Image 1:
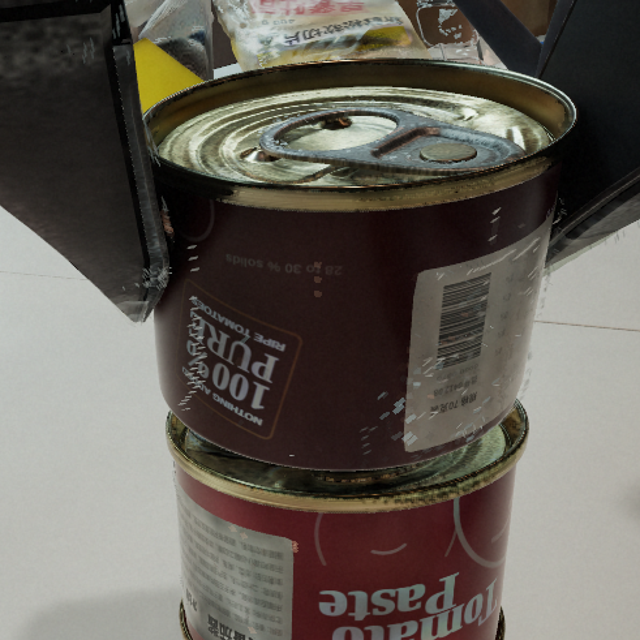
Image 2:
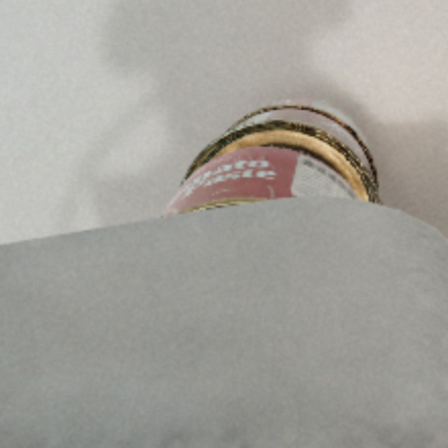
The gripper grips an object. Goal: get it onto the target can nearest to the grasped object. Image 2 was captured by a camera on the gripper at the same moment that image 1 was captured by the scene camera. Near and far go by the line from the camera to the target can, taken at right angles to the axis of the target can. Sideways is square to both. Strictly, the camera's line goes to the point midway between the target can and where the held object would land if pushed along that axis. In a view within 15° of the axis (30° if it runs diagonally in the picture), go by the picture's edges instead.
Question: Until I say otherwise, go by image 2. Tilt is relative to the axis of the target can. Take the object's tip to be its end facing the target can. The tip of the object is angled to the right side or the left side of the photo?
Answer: It is angled to the left side.
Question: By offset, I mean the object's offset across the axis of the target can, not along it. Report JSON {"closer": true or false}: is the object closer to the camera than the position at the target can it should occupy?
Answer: {"closer": false}
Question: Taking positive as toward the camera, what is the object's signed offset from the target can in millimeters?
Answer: -3.0 mm
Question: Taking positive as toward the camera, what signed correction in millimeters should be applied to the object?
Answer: +3.0 mm
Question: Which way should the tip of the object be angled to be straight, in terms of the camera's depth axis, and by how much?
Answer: Away from the camera, 7°
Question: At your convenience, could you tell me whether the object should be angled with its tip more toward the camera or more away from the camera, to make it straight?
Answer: Away
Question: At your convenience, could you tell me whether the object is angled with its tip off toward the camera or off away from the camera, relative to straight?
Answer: Toward
